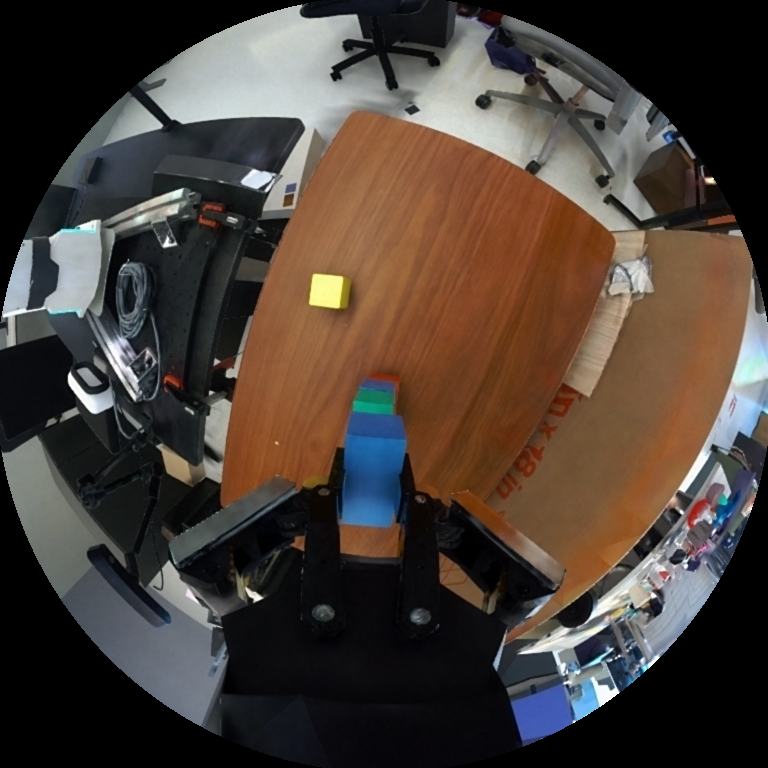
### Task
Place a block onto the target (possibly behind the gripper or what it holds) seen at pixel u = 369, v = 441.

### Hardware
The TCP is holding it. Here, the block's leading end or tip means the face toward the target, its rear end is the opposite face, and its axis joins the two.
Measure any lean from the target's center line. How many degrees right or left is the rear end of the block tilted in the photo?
7° right.
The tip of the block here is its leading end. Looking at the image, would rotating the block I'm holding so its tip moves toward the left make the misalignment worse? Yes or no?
Yes
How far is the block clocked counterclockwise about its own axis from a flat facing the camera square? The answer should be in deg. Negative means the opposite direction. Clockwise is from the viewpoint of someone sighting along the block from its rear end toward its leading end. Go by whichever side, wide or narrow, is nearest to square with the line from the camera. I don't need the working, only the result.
-4
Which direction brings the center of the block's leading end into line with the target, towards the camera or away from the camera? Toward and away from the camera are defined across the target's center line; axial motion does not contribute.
Away
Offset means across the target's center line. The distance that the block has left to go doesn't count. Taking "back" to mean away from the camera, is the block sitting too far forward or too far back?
too far forward
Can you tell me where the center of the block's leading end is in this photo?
(371, 457)
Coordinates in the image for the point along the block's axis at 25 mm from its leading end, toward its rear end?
(370, 483)
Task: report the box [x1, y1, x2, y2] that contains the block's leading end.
[345, 410, 401, 496]
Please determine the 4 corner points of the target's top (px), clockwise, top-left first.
(352, 400), (394, 405), (384, 477), (348, 471)
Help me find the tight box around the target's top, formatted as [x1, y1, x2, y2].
[348, 400, 394, 477]
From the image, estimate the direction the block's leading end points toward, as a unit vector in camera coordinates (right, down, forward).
[-0.02, -0.30, 0.95]
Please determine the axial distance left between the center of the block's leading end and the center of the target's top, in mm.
32.3 mm
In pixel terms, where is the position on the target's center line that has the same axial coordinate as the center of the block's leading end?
(361, 465)
